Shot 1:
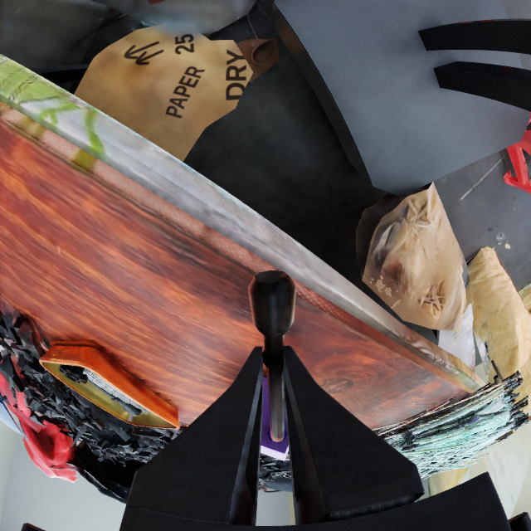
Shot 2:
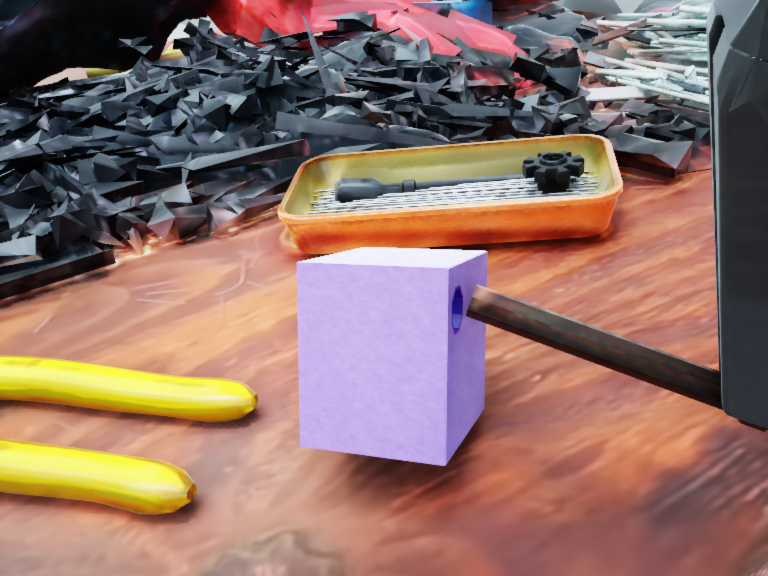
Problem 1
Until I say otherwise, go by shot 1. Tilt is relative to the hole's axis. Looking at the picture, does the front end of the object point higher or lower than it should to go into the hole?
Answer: lower
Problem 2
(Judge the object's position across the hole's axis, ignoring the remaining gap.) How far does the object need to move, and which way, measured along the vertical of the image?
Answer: 2.9 mm toward the top
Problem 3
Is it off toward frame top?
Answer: No
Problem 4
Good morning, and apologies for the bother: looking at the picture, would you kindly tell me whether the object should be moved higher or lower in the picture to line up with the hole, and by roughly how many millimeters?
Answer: Higher, by 2.9 mm
